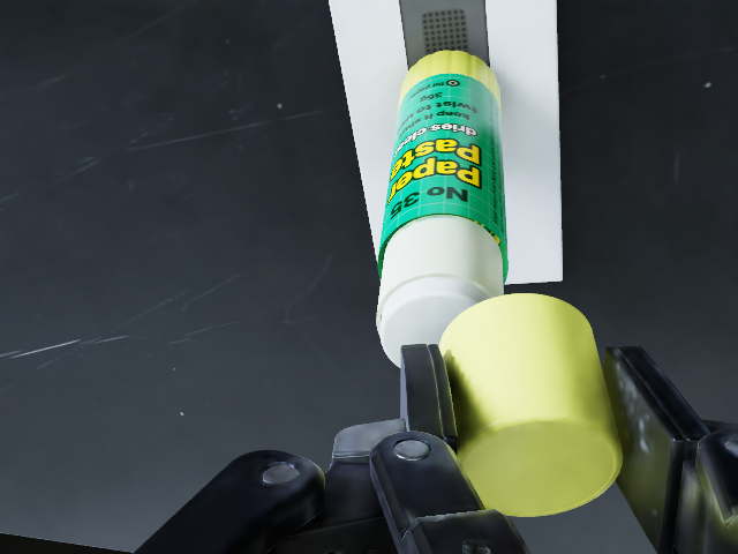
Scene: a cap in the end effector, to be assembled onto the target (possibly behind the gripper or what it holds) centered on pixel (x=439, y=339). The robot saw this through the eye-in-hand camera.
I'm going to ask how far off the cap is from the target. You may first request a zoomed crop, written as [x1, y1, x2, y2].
[220, 144, 630, 554]
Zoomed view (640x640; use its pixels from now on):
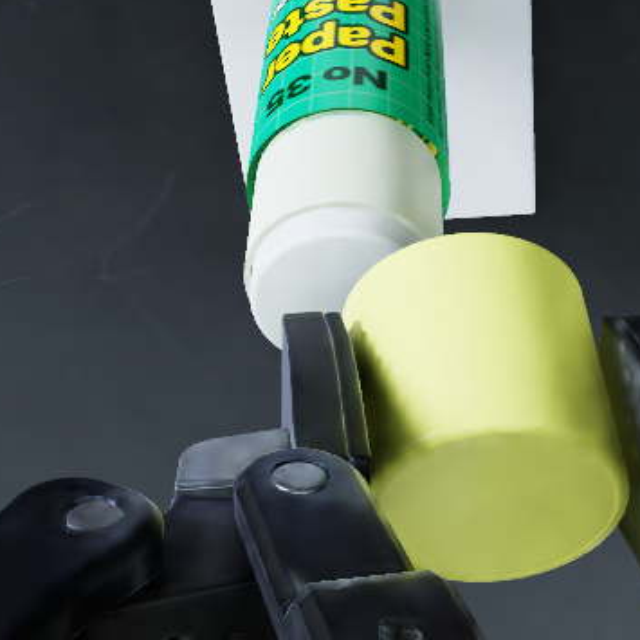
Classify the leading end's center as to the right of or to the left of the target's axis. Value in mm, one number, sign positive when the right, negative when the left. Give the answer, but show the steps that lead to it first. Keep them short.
Leading end at [461, 318], target at [342, 305]
Gap along the axis ≈ 5.6 mm
Pushed straight on, it lands at [459, 289]
Its miss has a component of 117.3 px to the right
Scale that way ≈ 7.71 px/mm
Offset = 117.3 / 7.71 = 15.2 mm
So: 15.2
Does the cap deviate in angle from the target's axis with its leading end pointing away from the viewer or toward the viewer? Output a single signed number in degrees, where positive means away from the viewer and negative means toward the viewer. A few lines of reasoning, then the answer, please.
If it were straight, the cap would be seen about 43° from end-on
It's seen about 48° from end-on
Its tail end leans 48 - 43 = 5° away from the viewer, so its leading end points toward the viewer
So: -5
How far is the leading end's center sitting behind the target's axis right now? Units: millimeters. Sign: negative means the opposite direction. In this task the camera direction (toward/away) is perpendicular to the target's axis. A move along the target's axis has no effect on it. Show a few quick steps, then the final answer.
Leading end at [461, 318], target at [342, 305]
Gap along the axis ≈ 5.6 mm
Pushed straight on, it lands at [459, 289]
Its miss has a component of 16.4 px toward the viewer
Scale that way ≈ 5.71 px/mm
Offset = 16.4 / 5.71 = 2.9 mm
So: -2.9
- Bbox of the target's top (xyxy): [248, 232, 437, 372]
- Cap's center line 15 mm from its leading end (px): [477, 412]
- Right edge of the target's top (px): [438, 305]
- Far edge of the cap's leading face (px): [457, 396]
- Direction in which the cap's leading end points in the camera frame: [0.00, -0.67, 0.74]
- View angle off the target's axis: 42°
